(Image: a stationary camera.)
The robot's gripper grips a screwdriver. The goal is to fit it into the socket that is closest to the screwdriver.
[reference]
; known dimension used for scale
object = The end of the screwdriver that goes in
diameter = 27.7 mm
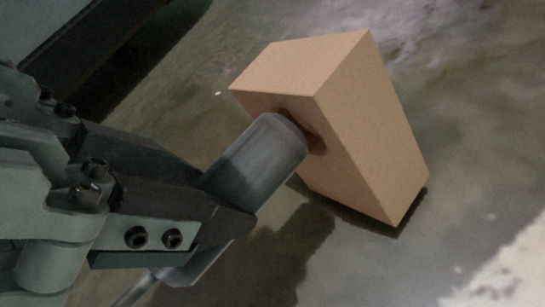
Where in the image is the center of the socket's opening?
(297, 132)

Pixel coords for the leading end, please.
(290, 129)

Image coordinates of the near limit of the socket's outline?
(307, 121)

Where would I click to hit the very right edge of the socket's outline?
(325, 155)

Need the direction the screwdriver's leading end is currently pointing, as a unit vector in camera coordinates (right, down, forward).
[0.68, -0.71, 0.17]

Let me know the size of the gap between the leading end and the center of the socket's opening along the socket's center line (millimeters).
2.2 mm

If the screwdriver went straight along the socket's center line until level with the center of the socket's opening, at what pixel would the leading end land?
(293, 125)

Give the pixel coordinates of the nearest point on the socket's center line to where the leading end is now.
(294, 136)

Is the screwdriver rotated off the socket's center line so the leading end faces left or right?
right

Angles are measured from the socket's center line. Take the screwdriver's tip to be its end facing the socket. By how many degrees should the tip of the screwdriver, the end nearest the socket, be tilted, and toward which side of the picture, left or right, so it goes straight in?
4° to the left

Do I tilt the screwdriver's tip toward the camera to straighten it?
No.

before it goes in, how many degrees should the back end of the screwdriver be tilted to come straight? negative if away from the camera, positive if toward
+5°

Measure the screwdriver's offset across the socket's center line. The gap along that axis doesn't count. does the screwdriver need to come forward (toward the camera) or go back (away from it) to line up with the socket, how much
back, 3.6 mm

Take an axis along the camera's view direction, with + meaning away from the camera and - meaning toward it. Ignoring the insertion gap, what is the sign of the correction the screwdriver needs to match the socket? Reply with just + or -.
+

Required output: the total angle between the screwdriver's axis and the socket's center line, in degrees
6°
